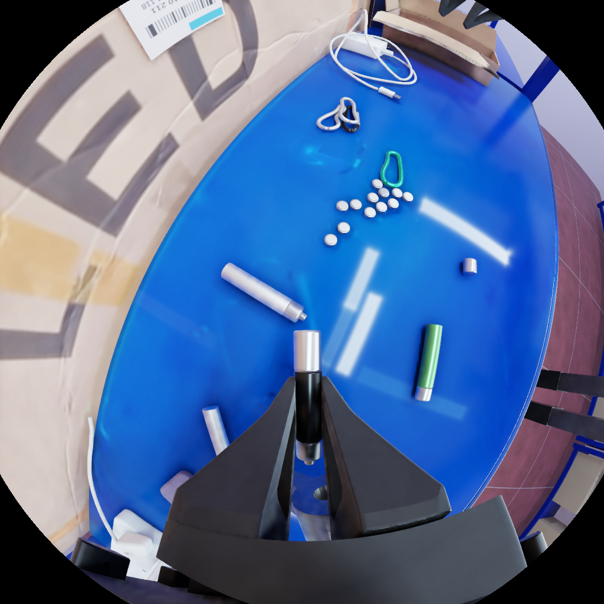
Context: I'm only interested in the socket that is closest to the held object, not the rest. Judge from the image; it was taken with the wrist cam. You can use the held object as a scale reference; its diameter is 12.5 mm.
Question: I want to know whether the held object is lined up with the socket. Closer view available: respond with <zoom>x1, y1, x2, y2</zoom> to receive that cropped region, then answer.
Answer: <zoom>210, 390, 390, 570</zoom>
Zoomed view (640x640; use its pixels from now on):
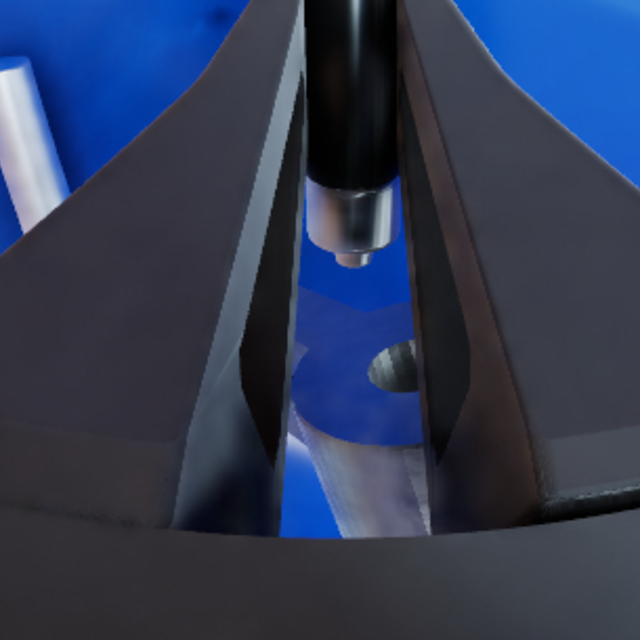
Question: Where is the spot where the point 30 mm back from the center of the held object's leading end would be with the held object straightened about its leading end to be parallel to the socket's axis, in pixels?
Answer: (303, 67)
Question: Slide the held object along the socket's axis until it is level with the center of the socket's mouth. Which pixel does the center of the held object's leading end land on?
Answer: (386, 375)
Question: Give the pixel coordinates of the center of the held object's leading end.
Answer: (354, 260)
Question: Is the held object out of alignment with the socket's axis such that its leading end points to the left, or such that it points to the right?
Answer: Left
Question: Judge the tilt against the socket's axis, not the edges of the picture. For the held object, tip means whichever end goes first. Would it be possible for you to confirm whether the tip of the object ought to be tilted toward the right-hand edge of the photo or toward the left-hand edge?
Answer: It ought to be tilted toward the right-hand edge.
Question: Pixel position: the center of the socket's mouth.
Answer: (413, 364)
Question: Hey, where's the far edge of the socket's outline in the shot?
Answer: (405, 341)
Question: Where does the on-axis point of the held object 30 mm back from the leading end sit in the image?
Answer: (351, 60)
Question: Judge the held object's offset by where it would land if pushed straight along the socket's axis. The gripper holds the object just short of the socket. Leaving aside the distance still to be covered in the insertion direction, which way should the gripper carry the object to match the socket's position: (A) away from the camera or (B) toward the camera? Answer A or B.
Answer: A
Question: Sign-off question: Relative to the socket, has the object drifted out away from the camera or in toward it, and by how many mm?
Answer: In toward the camera, 1 mm
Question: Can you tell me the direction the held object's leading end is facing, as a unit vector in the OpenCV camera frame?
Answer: [0.02, 0.99, -0.14]
